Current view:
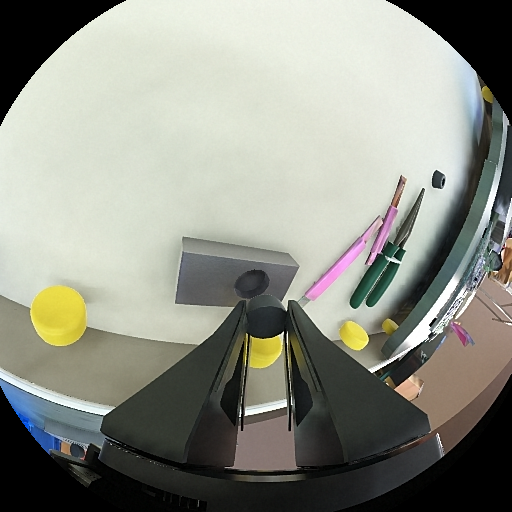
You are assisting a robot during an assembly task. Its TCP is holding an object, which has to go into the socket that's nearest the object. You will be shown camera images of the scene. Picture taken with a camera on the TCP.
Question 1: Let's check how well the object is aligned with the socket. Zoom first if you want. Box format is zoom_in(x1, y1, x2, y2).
zoom_in(210, 240, 310, 340)
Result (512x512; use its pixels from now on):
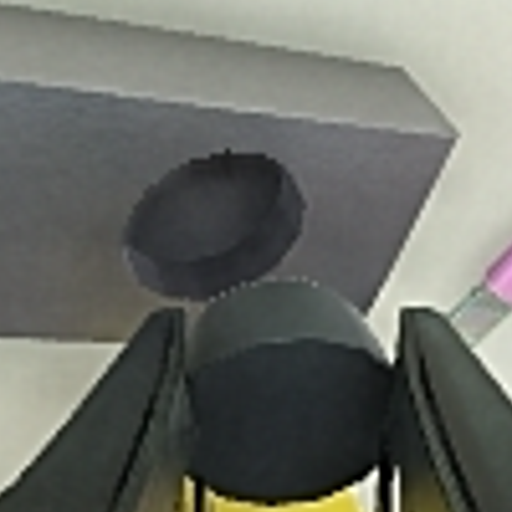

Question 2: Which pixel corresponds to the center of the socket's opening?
(215, 230)

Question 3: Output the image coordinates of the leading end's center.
(274, 345)

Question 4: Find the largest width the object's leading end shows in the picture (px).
186

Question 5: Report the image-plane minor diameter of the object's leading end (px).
136

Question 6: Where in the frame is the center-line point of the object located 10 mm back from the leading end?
(286, 415)

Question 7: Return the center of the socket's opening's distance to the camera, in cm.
11.6 cm

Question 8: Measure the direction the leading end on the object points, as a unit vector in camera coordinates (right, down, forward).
[-0.08, -0.45, 0.89]

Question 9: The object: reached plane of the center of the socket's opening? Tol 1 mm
No

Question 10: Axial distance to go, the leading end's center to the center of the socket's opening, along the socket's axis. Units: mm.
19.2 mm

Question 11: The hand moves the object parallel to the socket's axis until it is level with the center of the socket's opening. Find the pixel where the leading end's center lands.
(216, 227)

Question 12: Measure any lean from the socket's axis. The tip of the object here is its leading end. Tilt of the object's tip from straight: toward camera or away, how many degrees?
Away, 10°

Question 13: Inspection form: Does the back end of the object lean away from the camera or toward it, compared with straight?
The back end leans 10° toward the camera.

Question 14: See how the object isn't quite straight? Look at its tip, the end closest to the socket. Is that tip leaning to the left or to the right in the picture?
Right

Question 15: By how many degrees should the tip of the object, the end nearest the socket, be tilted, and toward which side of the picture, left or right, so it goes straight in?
11° to the left

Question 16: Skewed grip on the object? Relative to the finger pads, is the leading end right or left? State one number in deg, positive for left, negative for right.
6
